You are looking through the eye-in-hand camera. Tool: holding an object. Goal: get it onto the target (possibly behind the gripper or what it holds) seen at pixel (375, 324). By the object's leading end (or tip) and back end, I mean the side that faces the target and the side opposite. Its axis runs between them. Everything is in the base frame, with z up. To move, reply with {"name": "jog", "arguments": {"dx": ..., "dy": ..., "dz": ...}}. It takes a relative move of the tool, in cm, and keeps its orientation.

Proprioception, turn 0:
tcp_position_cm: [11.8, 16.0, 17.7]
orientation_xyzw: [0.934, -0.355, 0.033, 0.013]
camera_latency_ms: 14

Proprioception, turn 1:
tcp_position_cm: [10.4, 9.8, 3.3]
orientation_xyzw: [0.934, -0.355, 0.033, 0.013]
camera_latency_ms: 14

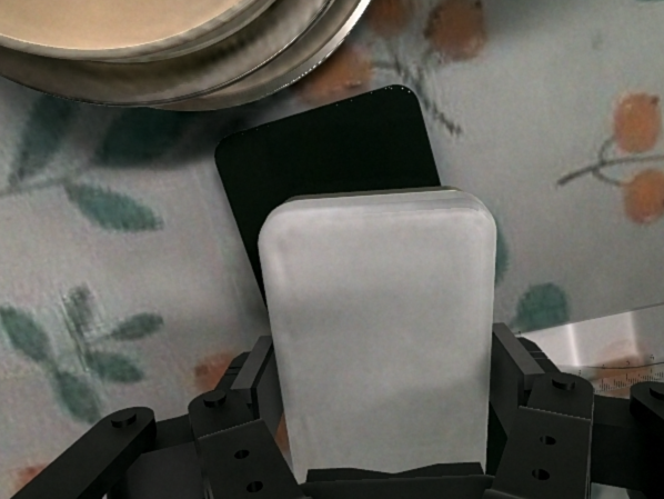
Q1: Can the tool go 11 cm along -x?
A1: {"name": "jog", "arguments": {"dx": -11.0, "dy": 0.0, "dz": 0.0}}
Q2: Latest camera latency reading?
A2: 14 ms
